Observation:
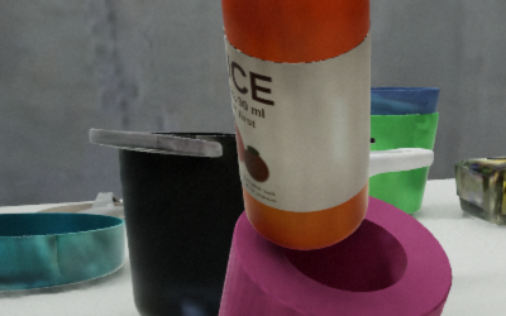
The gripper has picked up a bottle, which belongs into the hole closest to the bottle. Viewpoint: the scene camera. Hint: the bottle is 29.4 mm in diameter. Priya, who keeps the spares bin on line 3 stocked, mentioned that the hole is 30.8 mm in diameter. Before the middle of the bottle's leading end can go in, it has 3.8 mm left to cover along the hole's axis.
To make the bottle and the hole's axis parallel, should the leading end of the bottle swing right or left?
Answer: left
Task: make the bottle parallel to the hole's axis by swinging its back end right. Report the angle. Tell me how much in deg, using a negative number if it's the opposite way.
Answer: 12
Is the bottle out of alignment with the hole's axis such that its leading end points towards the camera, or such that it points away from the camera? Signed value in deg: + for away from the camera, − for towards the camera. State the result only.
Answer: 8
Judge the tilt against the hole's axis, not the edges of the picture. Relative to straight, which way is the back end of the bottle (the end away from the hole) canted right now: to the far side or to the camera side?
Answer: Camera side
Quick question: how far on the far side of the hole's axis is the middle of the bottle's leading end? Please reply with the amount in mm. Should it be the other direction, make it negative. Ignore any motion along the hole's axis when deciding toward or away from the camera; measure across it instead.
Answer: 3
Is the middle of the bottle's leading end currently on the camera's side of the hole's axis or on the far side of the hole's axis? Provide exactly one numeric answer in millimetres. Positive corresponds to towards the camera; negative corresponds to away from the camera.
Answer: -3
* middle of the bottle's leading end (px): (307, 218)
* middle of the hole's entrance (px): (345, 249)
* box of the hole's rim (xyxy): [281, 211, 407, 292]
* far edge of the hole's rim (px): (353, 214)
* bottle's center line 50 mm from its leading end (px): (297, 31)
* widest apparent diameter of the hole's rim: 129 px
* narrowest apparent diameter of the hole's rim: 75 px
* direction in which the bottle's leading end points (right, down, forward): [0.01, 0.73, 0.69]
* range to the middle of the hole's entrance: 21.8 cm
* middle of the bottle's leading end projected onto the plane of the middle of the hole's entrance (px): (304, 231)
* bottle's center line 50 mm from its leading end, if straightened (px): (354, 24)
